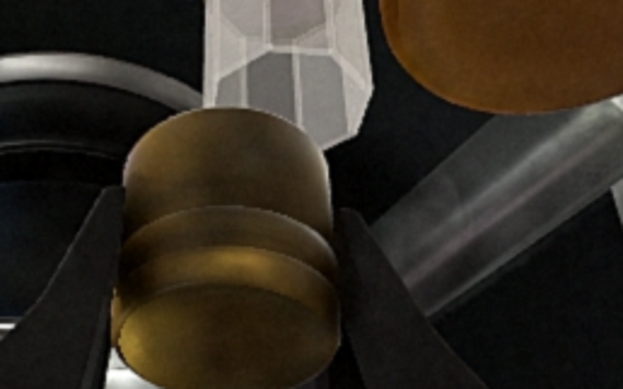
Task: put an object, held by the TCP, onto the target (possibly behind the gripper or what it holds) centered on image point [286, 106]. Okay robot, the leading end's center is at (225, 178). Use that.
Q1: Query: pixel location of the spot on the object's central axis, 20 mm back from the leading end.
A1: (224, 274)

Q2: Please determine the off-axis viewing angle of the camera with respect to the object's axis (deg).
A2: 47.6°

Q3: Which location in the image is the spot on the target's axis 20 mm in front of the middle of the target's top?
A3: (291, 201)

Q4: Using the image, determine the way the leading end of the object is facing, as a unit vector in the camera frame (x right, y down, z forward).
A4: [0.05, -0.79, 0.61]

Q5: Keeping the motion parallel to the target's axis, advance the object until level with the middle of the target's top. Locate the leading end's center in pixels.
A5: (224, 132)

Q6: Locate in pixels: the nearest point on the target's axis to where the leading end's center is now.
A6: (288, 153)

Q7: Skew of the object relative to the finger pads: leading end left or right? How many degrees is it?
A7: left, 1.2°

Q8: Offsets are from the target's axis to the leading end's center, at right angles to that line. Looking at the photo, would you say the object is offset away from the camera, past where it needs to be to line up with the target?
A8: Yes

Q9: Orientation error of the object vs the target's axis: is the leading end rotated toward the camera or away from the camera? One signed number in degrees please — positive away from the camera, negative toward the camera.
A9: 3.2

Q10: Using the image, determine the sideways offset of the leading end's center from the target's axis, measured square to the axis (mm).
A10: 12.0 mm
